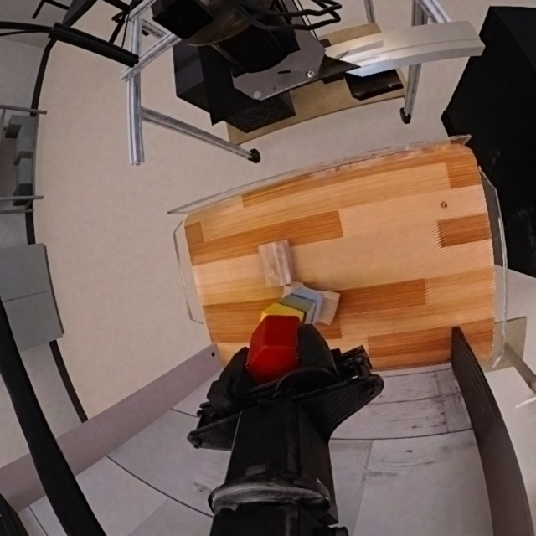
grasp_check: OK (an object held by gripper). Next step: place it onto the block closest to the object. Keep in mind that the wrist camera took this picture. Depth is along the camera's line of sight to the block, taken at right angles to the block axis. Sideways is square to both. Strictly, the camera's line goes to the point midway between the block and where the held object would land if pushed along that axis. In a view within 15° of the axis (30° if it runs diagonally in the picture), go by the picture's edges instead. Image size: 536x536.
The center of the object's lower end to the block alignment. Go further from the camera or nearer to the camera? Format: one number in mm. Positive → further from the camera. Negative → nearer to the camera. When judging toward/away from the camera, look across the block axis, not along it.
11.6

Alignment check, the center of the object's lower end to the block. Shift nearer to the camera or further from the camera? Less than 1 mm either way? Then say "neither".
Further

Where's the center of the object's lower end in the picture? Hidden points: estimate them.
(281,337)

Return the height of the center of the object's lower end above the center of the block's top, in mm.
14.0 mm

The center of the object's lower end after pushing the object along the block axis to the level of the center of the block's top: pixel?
(287,330)

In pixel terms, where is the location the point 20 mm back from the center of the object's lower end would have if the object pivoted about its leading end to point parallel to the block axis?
(270,348)
